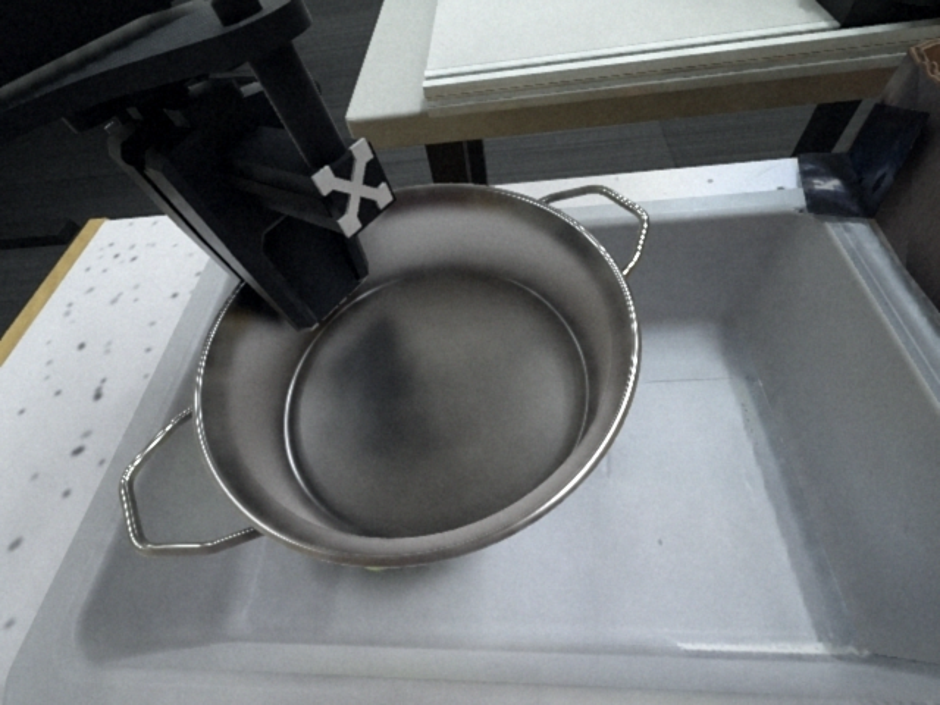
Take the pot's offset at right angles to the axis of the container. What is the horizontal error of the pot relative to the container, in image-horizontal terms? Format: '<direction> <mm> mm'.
left 21.1 mm
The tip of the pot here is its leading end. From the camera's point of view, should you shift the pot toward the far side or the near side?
The far side
